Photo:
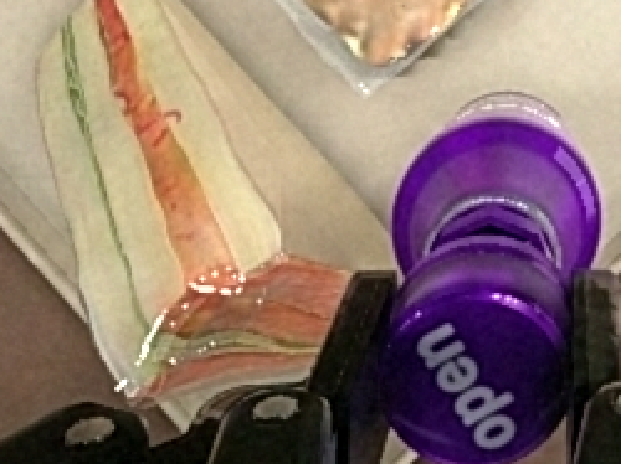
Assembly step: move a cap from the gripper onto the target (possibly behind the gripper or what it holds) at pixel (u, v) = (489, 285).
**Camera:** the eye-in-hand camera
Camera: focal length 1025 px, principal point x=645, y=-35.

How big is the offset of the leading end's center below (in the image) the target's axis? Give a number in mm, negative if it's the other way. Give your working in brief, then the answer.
Leading end at x=485, y=324, target at x=489, y=285
Gap along the axis ≈ 17.6 mm
Pushed straight on, it lands at x=489, y=296
Its miss has a component of 10.3 px down in the image
Scale that way ≈ 5.88 px/mm
Offset = 10.3 / 5.88 = 1.8 mm
So: +1.8
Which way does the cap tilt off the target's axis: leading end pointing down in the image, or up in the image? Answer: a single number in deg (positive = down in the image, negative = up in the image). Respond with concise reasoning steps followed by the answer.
Leading end at x=485, y=324
10 mm back along its center line: x=479, y=356
If it were straight, that would be at x=483, y=343
The difference has a component of 13.8 px down in the image
At about 6.97 px/mm, that's 13.8 / 6.97 = 2.0 mm
Its back end leans asin(2.0 / 10) = 12° that way, so its leading end points up in the image
So: -12
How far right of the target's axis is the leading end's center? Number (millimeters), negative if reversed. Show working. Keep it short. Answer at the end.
Leading end at x=485, y=324, target at x=489, y=285
Gap along the axis ≈ 17.6 mm
Pushed straight on, it lands at x=489, y=296
Its miss has a component of 0.3 px right
Scale that way ≈ 5.83 px/mm
Offset = 0.3 / 5.83 = 0.1 mm
So: +0.1
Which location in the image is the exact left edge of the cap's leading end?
x=390, y=325
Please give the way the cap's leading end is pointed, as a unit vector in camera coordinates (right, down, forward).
[-0.07, -0.13, 0.99]
